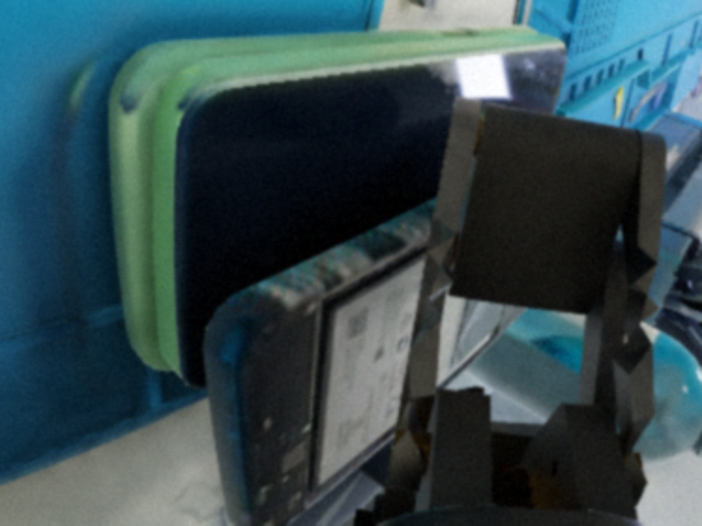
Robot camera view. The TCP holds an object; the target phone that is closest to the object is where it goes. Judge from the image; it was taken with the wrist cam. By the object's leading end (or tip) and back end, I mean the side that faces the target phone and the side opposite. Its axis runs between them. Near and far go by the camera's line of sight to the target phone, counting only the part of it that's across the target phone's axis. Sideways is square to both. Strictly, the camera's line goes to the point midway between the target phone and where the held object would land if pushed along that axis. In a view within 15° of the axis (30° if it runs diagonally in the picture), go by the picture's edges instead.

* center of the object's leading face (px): (443, 289)
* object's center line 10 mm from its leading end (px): (472, 304)
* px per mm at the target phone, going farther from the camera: 1.7
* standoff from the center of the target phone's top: 14.4 mm
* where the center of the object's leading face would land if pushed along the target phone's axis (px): (405, 267)
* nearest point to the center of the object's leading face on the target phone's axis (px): (471, 201)
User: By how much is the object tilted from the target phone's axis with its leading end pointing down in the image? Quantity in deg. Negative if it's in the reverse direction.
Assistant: 2
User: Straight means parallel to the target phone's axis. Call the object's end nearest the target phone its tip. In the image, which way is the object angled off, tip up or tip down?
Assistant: Tip down
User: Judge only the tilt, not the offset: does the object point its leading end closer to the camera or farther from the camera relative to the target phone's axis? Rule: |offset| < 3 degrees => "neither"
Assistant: neither
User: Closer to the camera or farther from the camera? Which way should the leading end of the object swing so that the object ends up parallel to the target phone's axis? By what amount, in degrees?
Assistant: farther, 1 degree
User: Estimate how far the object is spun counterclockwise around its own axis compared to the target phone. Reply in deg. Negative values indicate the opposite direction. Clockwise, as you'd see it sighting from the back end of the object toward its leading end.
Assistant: 1
